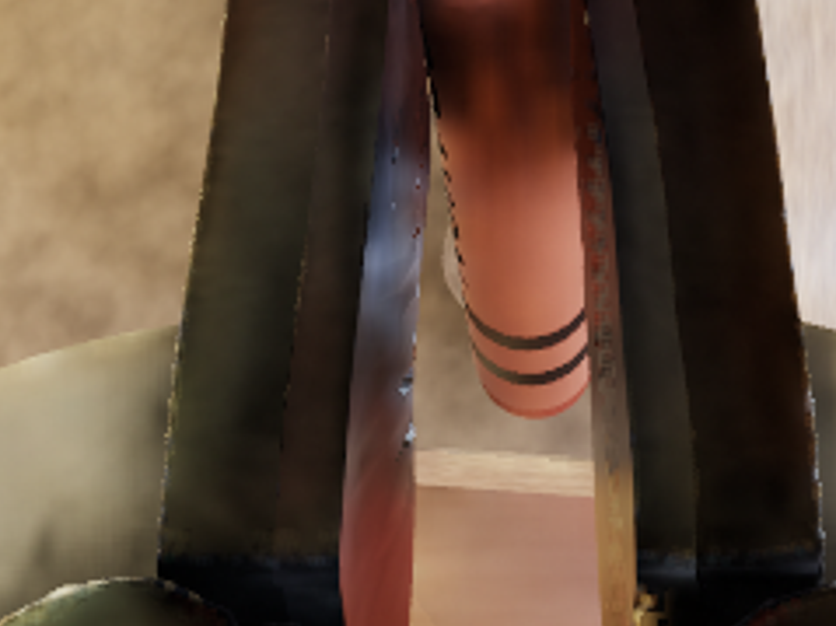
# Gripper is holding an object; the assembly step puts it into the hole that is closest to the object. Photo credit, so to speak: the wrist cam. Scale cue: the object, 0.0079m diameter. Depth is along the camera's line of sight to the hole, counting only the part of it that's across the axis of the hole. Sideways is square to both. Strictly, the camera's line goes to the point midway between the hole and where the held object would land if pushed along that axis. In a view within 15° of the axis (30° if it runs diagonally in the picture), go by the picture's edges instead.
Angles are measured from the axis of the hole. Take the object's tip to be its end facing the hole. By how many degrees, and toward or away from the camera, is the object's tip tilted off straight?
6 degrees, away from the camera.
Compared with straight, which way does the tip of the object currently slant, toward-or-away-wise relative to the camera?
Away from the camera
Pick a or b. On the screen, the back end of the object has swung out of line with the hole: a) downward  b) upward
b
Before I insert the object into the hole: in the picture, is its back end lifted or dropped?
Lifted
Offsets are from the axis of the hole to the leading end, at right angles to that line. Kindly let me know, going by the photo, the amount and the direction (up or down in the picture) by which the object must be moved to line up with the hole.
Up, 5.9 mm
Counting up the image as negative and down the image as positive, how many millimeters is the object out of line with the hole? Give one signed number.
+5.9 mm
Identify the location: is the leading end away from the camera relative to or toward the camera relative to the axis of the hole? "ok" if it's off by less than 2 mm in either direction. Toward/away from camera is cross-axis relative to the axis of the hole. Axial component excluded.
Toward
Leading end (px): x=535, y=367
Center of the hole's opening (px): x=507, y=254
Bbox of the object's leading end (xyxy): [478, 314, 591, 421]
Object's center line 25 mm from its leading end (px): x=521, y=222
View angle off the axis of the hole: 18°
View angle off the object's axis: 19°
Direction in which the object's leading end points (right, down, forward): [0.06, 0.43, 0.90]
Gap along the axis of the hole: 3.5 mm
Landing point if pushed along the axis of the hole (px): x=548, y=373
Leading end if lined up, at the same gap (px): x=493, y=246
